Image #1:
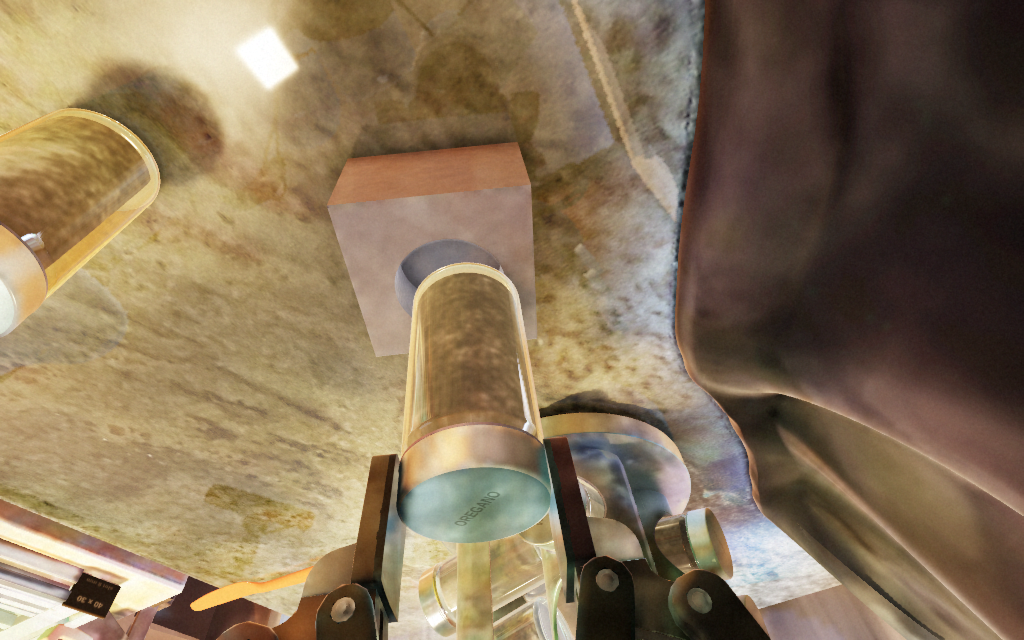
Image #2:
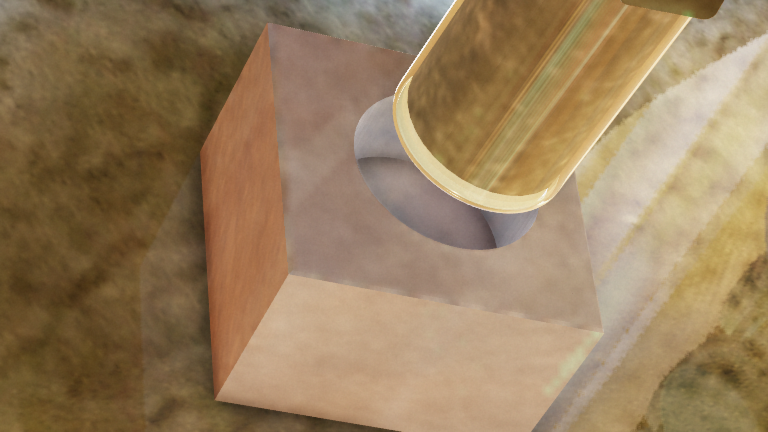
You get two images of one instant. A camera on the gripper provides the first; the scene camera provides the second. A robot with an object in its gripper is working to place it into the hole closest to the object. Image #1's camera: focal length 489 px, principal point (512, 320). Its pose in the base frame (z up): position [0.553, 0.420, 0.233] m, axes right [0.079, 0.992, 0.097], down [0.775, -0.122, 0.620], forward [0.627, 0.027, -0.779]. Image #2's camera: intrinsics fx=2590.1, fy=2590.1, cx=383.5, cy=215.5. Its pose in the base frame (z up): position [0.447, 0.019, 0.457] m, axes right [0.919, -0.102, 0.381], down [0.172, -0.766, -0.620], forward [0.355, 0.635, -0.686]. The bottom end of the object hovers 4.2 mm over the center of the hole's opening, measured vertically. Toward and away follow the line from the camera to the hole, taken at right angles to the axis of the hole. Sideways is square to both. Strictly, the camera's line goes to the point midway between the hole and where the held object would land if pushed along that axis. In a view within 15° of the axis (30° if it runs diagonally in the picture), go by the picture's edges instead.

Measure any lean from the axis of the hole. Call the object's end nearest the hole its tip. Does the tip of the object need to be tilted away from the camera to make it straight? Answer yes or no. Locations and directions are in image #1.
yes
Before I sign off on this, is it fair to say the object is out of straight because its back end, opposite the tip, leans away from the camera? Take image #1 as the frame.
Yes
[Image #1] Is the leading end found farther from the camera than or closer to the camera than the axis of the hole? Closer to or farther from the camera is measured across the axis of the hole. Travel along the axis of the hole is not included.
farther
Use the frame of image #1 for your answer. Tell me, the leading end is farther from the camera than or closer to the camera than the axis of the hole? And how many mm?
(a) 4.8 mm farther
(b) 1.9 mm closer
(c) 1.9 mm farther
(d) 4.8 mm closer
a
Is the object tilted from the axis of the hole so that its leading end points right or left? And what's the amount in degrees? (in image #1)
0°
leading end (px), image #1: (466, 302)
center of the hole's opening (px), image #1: (451, 287)
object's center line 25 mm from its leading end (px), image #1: (468, 343)
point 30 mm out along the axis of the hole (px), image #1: (451, 333)
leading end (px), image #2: (474, 143)
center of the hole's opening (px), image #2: (447, 169)
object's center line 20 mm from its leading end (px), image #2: (514, 87)
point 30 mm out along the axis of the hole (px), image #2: (501, 83)
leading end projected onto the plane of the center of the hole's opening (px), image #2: (466, 155)
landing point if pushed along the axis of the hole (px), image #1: (466, 296)
